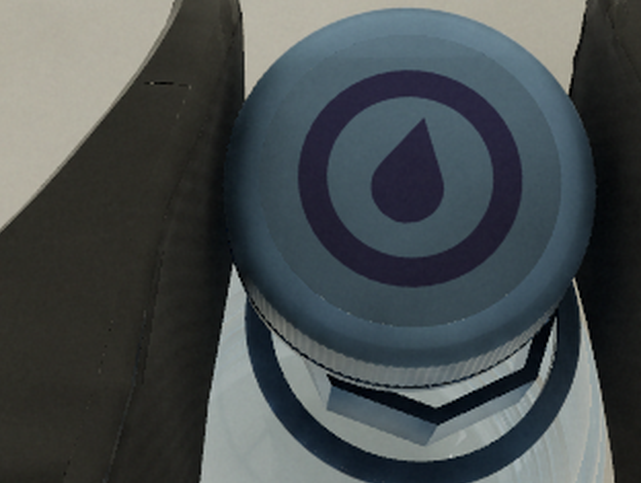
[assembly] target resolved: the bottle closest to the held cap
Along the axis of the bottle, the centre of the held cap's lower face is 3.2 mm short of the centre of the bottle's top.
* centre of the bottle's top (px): (426, 281)
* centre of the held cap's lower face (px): (402, 215)
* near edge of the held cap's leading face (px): (349, 383)
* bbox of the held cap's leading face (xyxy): [228, 51, 577, 392]
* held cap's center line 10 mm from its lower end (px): (408, 186)
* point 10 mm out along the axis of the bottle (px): (438, 246)
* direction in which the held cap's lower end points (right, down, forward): [0.01, 0.33, 0.94]
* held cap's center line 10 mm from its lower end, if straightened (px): (413, 174)
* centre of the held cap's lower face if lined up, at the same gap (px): (430, 271)
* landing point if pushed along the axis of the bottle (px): (399, 226)

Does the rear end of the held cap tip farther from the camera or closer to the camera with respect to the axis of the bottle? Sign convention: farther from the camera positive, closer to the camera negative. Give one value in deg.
-6

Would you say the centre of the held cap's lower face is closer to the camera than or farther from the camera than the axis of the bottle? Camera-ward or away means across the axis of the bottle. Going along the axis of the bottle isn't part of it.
farther

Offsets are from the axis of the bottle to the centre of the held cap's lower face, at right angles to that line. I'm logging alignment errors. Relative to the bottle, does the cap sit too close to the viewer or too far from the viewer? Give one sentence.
It sits too far from the viewer.

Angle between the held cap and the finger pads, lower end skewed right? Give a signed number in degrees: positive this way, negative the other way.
0
